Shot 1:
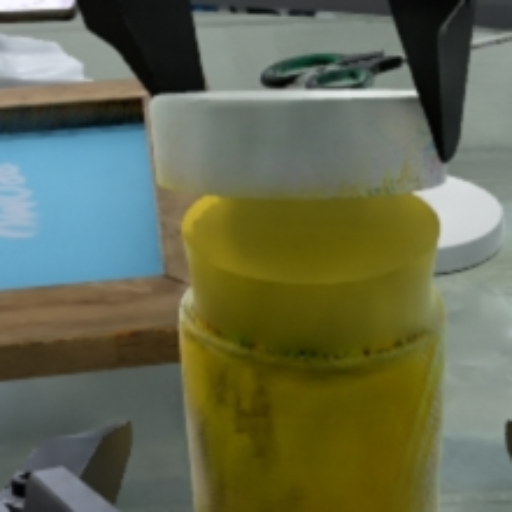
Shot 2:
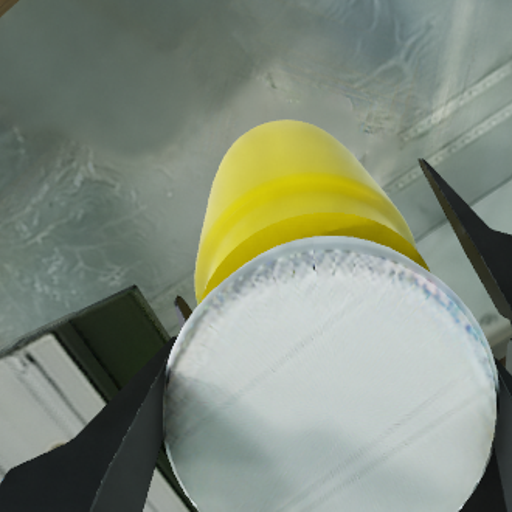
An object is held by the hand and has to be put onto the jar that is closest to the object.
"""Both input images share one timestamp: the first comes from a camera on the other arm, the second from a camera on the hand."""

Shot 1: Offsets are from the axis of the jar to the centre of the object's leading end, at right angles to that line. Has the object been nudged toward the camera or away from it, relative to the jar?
Toward it

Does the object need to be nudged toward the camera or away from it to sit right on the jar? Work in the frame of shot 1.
Away from it

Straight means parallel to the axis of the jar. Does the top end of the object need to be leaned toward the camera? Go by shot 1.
Yes

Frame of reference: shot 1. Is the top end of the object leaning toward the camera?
No
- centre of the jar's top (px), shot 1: (310, 221)
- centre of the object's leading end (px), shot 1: (300, 179)
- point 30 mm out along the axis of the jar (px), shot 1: (310, 82)
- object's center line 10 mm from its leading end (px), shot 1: (300, 129)
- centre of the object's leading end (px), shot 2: (331, 376)
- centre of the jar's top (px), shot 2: (322, 328)
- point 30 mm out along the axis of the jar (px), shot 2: (348, 421)
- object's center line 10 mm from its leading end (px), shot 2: (332, 396)
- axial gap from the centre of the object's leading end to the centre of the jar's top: 11.2 mm
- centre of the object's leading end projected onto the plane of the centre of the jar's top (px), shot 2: (323, 346)
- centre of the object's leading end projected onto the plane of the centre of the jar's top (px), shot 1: (301, 229)

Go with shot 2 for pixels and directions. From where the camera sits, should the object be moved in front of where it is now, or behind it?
in front

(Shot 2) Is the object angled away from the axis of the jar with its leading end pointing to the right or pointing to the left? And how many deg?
4 degrees right

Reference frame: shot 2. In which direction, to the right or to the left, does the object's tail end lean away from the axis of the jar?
left
